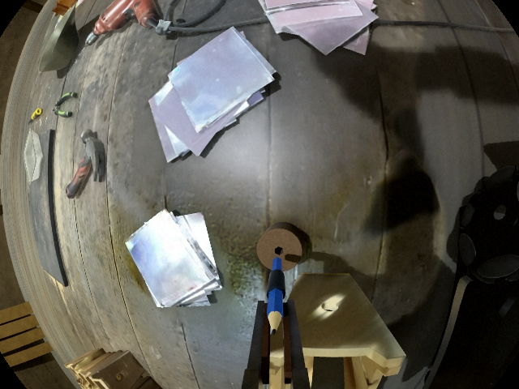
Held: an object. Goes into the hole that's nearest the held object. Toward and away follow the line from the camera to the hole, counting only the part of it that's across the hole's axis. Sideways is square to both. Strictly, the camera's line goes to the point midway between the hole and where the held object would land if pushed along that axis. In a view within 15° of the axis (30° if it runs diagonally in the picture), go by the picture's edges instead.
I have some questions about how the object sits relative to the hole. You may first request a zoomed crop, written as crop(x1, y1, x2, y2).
crop(240, 200, 340, 300)
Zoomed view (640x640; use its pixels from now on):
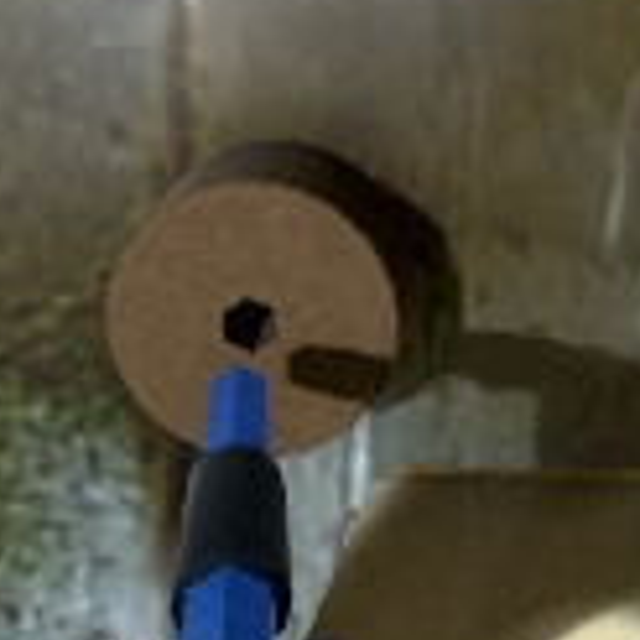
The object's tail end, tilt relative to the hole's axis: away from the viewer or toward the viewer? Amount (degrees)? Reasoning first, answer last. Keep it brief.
Leading end at (239, 392)
50 mm back along its center line: (235, 502)
If it were straight, that would be at (173, 544)
The difference has a component of 59.2 px toward the viewer
At about 7.16 px/mm, that's 59.2 / 7.16 = 8.3 mm
Its tail end leans asin(8.3 / 50) = 10° that way, so its leading end points away from the viewer
Answer: Toward, 10 degrees
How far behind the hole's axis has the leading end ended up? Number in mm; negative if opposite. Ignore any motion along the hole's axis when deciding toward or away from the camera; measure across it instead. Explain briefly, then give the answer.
Leading end at (239, 392), hole at (249, 325)
Gap along the axis ≈ 25.3 mm
Pushed straight in, it lands at (262, 337)
Its miss has a component of 5.9 px away from the viewer
Scale that way ≈ 5.39 px/mm
Offset = 5.9 / 5.39 = 1.1 mm
Answer: 1.1
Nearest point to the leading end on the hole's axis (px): (224, 378)
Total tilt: 11 degrees
